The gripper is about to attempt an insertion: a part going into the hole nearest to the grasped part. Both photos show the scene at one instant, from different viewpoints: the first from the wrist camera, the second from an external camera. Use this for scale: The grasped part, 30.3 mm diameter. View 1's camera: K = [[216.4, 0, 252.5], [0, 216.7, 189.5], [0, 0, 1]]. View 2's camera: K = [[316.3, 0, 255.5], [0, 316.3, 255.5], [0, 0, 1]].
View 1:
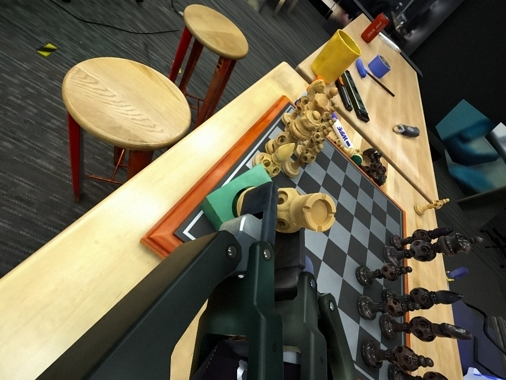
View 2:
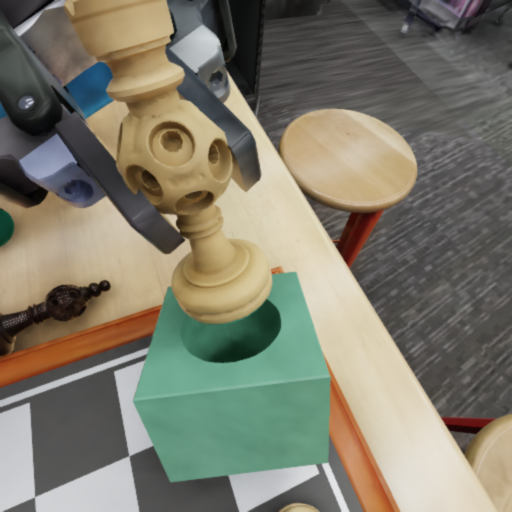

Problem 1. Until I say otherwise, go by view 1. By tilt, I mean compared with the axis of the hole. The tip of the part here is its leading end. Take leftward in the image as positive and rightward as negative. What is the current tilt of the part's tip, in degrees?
11.7°
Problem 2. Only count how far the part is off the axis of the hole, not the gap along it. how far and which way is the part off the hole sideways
0.9 mm left
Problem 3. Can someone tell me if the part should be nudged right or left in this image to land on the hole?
It should be nudged right.
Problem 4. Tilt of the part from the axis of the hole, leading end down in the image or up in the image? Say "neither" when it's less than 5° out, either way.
neither
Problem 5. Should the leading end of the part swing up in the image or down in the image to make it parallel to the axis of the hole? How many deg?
Down, 0.1°
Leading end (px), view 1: (254, 207)
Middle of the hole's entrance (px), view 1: (252, 206)
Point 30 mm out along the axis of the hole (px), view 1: (260, 207)
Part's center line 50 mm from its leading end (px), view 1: (291, 209)
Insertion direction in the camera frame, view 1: [-0.18, 0.06, 0.98]
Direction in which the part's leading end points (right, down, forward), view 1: [-0.38, 0.05, 0.92]
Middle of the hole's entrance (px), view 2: (231, 323)
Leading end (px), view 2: (226, 288)
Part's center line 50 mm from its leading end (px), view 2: (168, 133)
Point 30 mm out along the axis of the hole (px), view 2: (216, 245)
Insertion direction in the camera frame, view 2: [0.10, 0.86, 0.50]
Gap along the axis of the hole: 13.9 mm
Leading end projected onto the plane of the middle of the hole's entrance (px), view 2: (232, 321)
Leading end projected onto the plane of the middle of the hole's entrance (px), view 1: (251, 206)
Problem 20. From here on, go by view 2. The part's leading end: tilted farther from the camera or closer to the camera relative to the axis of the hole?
Farther
